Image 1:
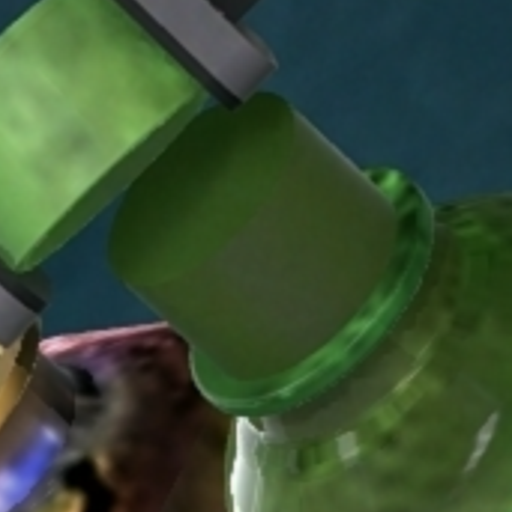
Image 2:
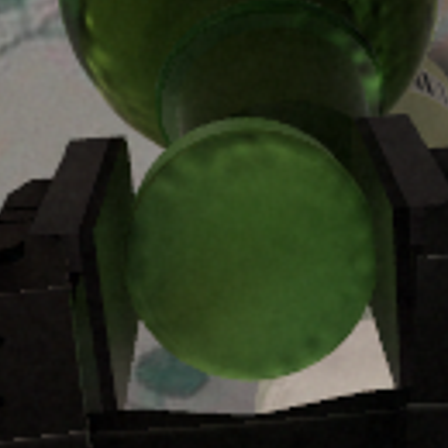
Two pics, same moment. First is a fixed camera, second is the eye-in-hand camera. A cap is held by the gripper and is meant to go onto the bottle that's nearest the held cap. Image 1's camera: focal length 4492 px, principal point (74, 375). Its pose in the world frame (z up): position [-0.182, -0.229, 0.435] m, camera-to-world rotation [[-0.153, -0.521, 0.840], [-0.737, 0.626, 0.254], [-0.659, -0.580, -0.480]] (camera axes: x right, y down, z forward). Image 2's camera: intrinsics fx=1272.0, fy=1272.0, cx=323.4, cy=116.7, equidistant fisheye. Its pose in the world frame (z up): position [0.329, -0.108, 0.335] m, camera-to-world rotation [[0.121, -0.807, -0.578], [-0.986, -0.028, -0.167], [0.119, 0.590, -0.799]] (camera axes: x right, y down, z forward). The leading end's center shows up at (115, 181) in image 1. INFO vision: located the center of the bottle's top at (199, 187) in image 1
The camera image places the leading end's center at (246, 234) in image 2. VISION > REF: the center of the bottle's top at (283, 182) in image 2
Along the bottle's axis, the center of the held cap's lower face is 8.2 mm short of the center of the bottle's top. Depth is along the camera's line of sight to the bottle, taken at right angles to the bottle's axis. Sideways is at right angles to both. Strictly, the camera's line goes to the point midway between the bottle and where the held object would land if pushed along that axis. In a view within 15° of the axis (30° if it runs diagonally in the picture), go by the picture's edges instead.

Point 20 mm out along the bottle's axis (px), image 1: (75, 73)
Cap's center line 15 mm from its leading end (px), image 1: (17, 79)
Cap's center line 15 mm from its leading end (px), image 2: (250, 255)
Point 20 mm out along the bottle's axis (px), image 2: (299, 290)
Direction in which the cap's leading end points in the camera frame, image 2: [-0.09, -0.06, 0.99]
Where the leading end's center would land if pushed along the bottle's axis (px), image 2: (241, 192)
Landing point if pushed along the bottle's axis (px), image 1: (166, 227)
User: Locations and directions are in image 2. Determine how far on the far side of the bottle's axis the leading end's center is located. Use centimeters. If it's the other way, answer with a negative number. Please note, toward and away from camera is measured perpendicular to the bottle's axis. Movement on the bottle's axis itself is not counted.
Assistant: 0.1
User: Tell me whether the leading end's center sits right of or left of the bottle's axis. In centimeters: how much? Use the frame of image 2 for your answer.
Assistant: Left, 0.5 cm
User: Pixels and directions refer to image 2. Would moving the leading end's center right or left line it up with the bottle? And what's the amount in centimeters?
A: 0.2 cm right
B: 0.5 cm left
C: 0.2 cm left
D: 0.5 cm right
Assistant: D
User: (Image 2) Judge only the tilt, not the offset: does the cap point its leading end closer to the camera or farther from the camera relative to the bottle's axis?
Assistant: Farther
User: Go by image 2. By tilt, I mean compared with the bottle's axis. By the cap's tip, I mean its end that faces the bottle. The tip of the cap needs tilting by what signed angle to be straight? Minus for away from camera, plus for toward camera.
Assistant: +33°
